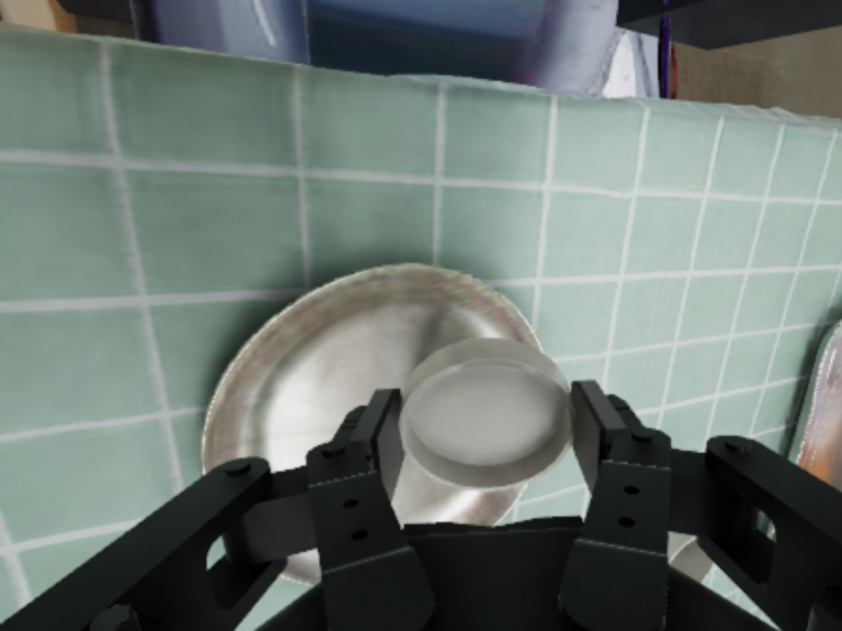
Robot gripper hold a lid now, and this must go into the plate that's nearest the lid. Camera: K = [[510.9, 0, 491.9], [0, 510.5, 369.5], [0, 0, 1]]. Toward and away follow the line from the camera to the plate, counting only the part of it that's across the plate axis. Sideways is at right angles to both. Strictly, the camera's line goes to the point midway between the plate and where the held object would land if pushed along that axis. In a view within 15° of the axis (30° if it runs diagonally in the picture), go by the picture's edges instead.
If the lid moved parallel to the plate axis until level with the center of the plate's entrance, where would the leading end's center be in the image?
[433, 361]
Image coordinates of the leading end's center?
[486, 407]
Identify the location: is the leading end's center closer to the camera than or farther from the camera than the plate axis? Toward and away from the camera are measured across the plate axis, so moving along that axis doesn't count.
closer
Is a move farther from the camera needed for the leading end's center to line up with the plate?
yes
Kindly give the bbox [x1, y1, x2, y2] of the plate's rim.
[207, 270, 545, 580]
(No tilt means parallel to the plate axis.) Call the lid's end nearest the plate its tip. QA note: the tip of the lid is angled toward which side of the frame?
Right
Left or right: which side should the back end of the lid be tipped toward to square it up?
Right
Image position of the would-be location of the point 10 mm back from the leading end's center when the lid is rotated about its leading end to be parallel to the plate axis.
[502, 421]
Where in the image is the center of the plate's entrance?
[403, 438]
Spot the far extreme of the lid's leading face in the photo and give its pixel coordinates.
[525, 457]
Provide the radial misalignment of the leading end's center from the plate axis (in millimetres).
32.9 mm
